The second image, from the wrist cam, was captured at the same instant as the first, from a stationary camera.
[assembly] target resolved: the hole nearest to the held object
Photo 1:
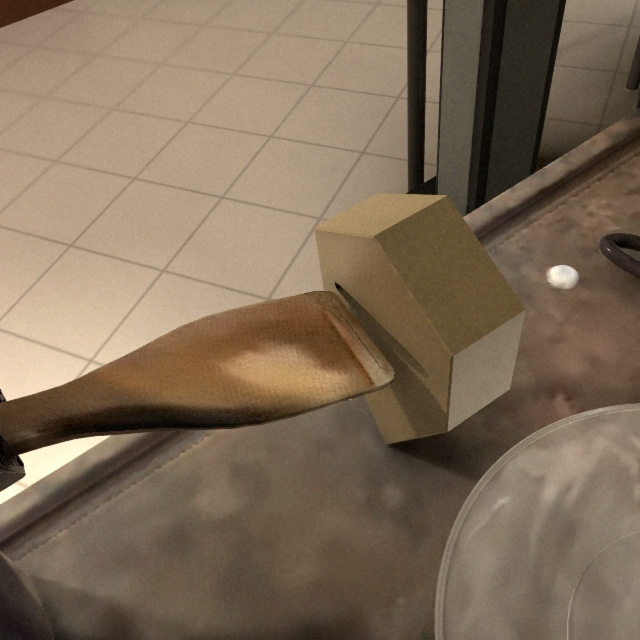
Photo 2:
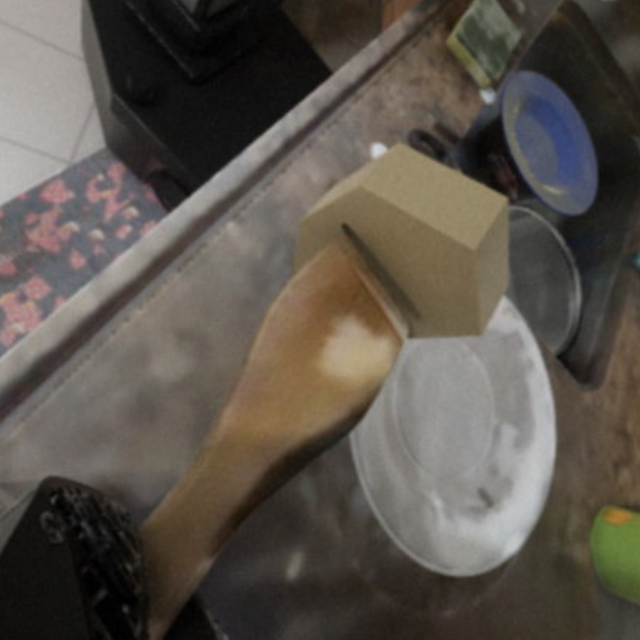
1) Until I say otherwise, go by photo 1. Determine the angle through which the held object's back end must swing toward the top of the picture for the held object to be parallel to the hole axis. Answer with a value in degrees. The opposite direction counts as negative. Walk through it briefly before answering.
Leading end at (363, 331)
50 mm back along its center line: (253, 362)
If it were straight, that would be at (261, 393)
The difference has a component of 30.0 px toward the top of the picture
At about 2.55 px/mm, that's 30.0 / 2.55 = 11.8 mm
Its back end leans asin(11.8 / 50) = 14° that way, so its leading end points toward the bottom of the picture
Answer: -14

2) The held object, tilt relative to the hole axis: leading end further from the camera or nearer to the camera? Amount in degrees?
9° further
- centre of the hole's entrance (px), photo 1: (378, 327)
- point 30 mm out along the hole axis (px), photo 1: (319, 363)
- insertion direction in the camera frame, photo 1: [0.83, -0.48, 0.29]
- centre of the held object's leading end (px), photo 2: (376, 281)
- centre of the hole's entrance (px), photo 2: (382, 274)
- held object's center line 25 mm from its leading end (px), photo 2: (354, 309)
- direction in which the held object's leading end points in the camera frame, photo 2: [0.56, -0.48, 0.68]
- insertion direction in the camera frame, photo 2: [0.63, -0.63, 0.45]
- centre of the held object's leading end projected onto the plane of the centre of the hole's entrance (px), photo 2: (383, 271)
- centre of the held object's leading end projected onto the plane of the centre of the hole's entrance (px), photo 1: (376, 323)
